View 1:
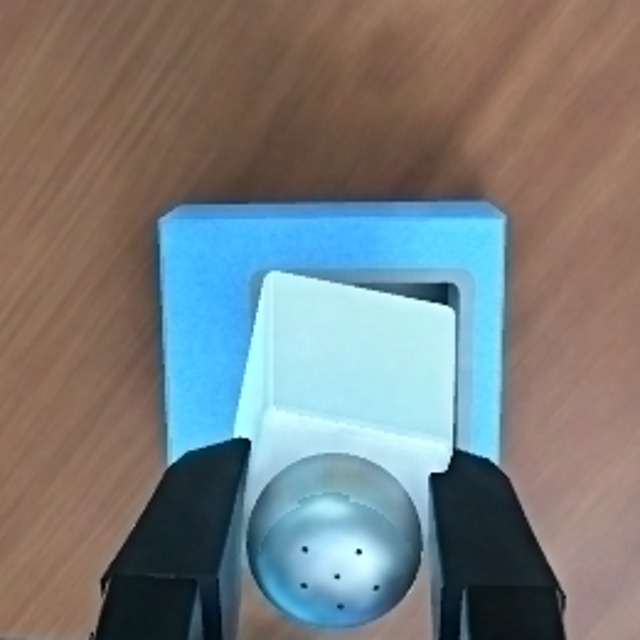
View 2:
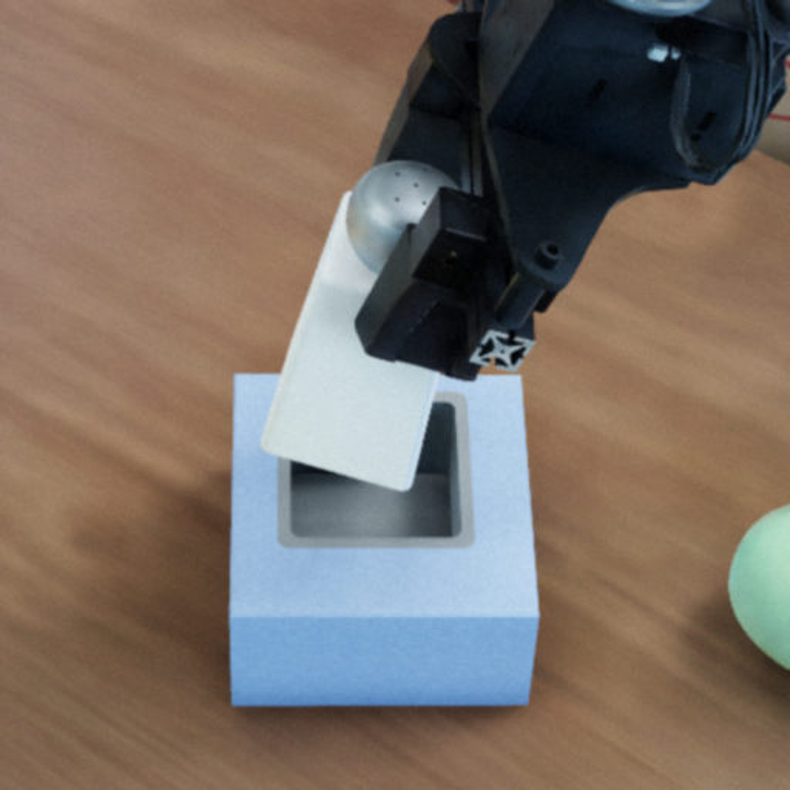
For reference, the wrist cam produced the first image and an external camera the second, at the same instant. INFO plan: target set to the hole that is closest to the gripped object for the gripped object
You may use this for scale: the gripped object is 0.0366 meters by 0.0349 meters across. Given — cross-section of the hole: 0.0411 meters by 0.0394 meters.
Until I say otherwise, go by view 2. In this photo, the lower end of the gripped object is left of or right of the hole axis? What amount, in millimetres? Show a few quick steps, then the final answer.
Leading end at [349, 415], hole at [374, 468]
Gap along the axis ≈ 23.9 mm
Pushed straight in, it lands at [347, 481]
Its miss has a component of 26.7 px left
Scale that way ≈ 4.27 px/mm
Offset = 26.7 / 4.27 = 6.3 mm
Final answer: Left, 6.3 mm
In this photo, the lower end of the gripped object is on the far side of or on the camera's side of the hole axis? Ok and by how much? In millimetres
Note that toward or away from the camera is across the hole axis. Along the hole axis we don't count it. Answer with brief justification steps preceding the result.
View 2: leading end at [349, 415], hole at [374, 468]
View 1: leading end at [342, 369], hole at [361, 373]
Let g be the gap along the axis, d the offset away from view 2's camera, and s the offset to the right in view 2
s ≈ -6.2 mm
In view 2 it looks 11.7 mm out along the axis: 0.63 g + 0.77 d + 0.01 s = 11.7
In view 1 it looks -3.7 mm across the axis (right is positive): 1.0 d - 0.1 s = -3.7
Solving: g = 23.9 mm, d = -4.3 mm
Final answer: Camera's side, 4.3 mm
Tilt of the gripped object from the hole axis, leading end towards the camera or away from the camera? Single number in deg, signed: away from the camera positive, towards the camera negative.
0
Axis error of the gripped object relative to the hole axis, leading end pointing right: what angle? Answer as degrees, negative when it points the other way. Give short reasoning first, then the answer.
Leading end at [349, 415]
50 mm back along its center line: [394, 265]
If it were straight, that would be at [354, 262]
The difference has a component of 40.0 px right
At about 4.71 px/mm, that's 40.0 / 4.71 = 8.5 mm
Its rear end leans asin(8.5 / 50) = 10° that way, so its leading end points left
Final answer: -10
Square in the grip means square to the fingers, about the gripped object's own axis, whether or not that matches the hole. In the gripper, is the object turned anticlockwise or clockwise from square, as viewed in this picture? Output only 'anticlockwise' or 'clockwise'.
clockwise
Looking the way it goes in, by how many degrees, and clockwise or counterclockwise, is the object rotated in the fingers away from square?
It's rotated 12° clockwise away from square.
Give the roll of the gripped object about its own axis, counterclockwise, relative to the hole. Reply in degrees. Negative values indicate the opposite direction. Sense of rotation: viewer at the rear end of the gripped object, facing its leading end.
-13
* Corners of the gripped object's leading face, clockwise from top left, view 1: [266, 266], [456, 305], [413, 466], [233, 430]
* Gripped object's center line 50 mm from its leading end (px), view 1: [340, 493]
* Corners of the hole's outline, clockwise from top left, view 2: [290, 401], [454, 401], [462, 537], [290, 537]
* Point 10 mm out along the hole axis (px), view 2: [375, 440]
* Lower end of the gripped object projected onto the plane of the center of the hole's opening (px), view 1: [342, 344]
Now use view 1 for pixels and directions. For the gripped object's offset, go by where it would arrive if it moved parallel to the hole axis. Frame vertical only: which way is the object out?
Toward the top
